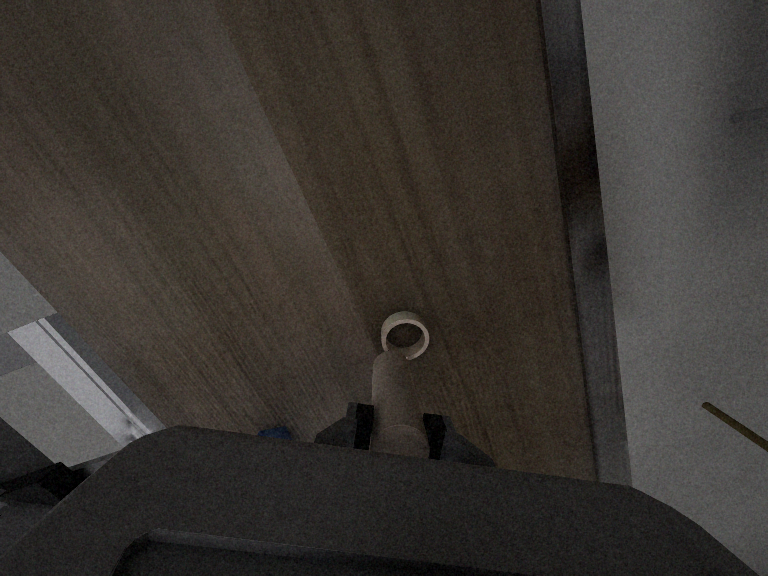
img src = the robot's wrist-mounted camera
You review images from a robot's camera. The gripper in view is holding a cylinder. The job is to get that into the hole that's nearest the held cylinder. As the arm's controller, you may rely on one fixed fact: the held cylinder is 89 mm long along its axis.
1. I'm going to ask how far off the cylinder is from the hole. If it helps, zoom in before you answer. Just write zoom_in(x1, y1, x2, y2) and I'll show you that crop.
zoom_in(240, 290, 490, 540)
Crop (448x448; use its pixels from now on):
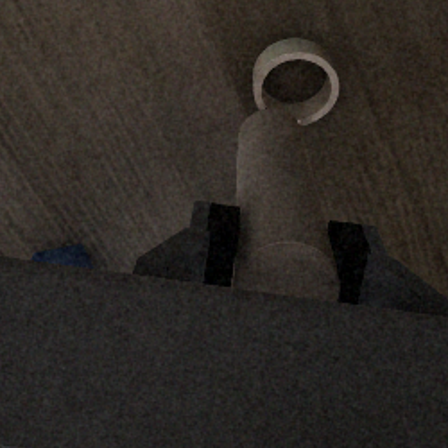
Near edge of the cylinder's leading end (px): [265, 107]
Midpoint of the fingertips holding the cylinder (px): [280, 230]
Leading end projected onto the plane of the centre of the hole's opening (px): [268, 120]

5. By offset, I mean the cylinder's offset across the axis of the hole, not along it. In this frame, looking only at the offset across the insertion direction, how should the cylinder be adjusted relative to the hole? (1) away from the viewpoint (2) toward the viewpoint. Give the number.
2
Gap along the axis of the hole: 12.9 mm
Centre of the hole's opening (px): [296, 90]
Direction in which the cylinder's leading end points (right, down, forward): [-0.02, -0.19, 0.98]
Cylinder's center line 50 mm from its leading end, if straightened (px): [278, 227]
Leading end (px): [270, 138]

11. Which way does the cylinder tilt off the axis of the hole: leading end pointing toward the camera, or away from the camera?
Away
